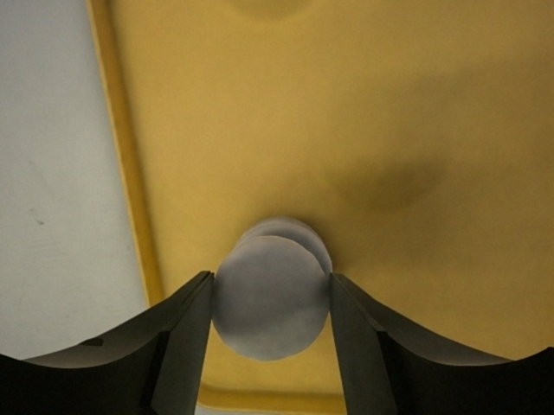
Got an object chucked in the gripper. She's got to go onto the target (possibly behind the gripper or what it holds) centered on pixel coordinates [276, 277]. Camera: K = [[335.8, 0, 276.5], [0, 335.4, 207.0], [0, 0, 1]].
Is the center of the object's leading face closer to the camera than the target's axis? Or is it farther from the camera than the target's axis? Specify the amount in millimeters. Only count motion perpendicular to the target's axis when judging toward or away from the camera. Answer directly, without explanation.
0.4 mm closer
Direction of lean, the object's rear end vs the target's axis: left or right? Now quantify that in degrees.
7.6° right
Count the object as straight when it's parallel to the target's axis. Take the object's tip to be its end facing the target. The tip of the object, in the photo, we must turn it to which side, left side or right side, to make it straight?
right
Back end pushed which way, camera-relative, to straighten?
Away from the camera.
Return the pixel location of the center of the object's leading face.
(269, 295)
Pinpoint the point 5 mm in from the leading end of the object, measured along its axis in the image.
(270, 299)
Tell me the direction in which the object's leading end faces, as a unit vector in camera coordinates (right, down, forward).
[-0.06, -0.03, 1.00]
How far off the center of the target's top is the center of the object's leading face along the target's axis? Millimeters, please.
20.0 mm
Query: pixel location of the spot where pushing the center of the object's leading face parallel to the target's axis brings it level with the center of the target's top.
(276, 276)
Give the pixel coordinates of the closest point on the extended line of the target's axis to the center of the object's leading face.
(269, 296)
